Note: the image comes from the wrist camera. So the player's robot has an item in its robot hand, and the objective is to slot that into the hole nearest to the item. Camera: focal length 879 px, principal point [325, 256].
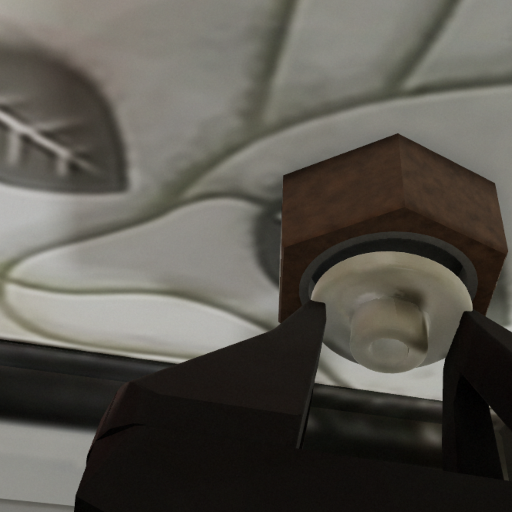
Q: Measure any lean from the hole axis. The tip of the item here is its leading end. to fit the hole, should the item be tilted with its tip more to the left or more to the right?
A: left
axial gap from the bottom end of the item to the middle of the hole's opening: 0.007 m
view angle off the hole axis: 53 degrees
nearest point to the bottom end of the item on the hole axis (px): [390, 319]
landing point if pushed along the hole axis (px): [388, 276]
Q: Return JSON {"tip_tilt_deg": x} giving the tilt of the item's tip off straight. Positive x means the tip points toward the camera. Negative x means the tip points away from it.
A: {"tip_tilt_deg": -5}
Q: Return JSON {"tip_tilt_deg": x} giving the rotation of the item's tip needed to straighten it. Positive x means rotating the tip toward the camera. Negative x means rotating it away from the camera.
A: {"tip_tilt_deg": 5}
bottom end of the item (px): [391, 304]
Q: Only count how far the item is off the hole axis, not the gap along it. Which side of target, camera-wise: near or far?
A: Near.
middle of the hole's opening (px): [388, 290]
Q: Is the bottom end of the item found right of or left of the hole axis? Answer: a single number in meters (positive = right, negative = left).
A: 0.000
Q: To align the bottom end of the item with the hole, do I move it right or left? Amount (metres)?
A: 0.000 m
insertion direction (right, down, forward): [-0.02, -0.77, 0.64]
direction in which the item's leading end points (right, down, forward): [0.09, -0.71, 0.70]
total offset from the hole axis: 0.005 m
